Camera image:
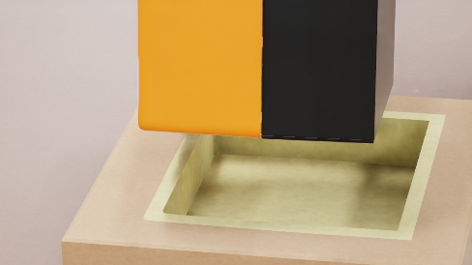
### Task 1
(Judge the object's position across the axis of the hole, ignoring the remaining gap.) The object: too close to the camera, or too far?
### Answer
Too close

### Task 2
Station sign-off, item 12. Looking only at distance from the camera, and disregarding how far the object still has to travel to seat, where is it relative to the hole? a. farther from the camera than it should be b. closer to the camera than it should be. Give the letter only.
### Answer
b

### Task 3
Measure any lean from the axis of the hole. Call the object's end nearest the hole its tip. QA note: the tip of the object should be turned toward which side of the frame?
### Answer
Right

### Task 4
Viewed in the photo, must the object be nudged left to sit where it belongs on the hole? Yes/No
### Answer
No

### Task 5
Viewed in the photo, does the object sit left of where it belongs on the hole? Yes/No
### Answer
Yes

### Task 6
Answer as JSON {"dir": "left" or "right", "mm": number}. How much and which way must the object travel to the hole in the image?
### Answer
{"dir": "right", "mm": 8}

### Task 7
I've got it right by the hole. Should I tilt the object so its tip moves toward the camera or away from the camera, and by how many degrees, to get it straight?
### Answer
Tip away from the camera, 11°
